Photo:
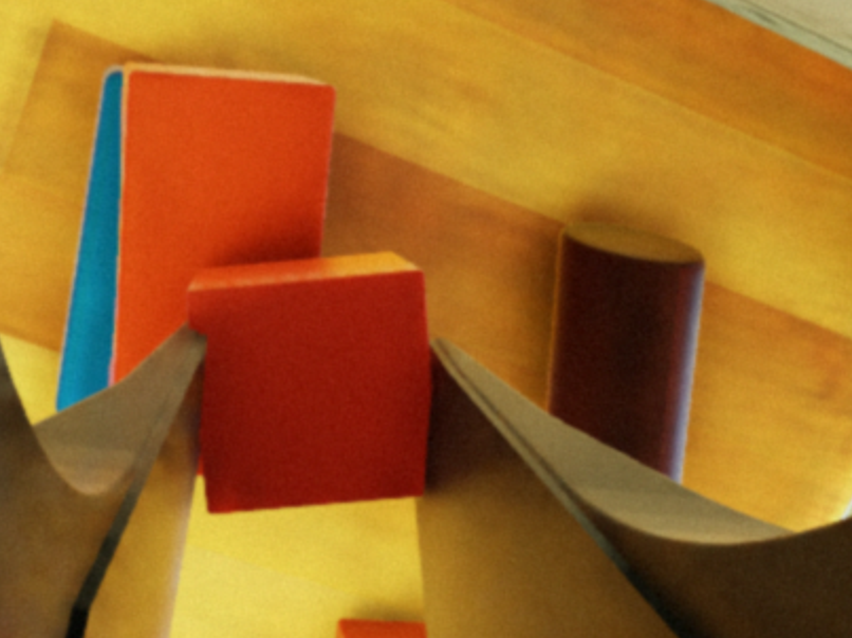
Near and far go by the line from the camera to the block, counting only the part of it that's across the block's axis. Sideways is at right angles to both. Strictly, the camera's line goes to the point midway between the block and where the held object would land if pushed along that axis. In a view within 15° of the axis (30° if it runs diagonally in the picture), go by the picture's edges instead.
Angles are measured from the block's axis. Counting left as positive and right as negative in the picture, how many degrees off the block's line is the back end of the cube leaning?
3°

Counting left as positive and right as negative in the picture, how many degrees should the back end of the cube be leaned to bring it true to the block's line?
-3°

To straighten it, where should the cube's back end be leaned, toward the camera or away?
It should be leaned away from the camera.

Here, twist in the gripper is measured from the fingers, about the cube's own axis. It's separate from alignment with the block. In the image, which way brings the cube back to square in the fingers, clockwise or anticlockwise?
clockwise

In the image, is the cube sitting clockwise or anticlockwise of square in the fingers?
anticlockwise

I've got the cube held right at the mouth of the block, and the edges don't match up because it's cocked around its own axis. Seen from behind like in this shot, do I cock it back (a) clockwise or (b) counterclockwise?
a

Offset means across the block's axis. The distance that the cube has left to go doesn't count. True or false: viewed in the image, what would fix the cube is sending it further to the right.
False

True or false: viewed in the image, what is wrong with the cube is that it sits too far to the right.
True

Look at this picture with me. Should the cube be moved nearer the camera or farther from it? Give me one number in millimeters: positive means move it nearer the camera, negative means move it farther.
+13.5 mm

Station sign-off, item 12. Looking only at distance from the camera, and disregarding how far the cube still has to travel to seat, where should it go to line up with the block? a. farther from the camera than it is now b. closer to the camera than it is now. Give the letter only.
b

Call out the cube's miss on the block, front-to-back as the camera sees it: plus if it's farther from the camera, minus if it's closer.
+13.5 mm
